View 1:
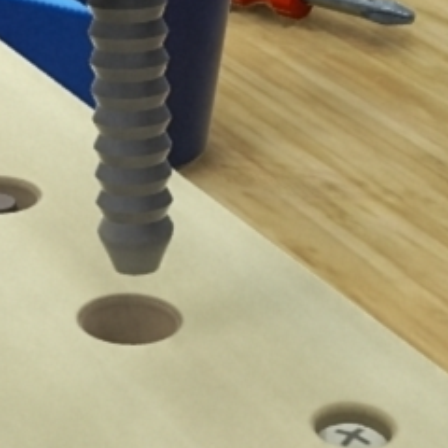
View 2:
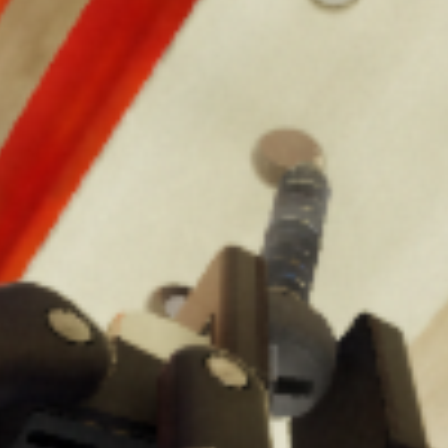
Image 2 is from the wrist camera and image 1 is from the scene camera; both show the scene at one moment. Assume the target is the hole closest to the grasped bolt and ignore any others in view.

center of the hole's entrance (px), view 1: (129,317)
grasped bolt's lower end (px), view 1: (137,266)
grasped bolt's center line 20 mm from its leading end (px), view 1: (130,105)
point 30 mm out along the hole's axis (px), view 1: (137,92)
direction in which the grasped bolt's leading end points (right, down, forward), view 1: [0.02, 0.96, 0.29]
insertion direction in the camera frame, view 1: [-0.05, 0.92, 0.39]
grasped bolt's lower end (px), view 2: (307,174)
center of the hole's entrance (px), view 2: (287,161)
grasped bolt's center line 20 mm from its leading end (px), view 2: (291,247)
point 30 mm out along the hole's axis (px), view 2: (271,252)
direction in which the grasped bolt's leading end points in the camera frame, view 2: [0.10, -0.44, 0.89]
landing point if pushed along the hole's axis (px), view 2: (311,147)
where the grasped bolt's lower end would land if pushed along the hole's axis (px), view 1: (134,338)

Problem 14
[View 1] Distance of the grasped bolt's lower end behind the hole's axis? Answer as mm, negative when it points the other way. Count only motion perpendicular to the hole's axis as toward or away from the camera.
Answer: -5

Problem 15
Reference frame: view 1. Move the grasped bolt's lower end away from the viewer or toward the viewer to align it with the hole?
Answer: away

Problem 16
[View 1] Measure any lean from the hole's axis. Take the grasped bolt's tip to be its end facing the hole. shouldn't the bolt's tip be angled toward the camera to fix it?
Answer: no

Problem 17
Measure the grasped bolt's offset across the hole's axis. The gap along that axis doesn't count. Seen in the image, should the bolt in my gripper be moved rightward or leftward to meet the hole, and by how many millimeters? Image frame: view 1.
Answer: Leftward, 1 mm

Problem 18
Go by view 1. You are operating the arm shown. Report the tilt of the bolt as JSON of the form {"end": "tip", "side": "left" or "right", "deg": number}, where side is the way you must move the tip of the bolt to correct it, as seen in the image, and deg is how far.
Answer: {"end": "tip", "side": "left", "deg": 4}

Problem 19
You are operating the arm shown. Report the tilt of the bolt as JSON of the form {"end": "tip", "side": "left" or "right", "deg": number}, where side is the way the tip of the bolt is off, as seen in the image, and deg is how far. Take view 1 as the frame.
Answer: {"end": "tip", "side": "right", "deg": 4}
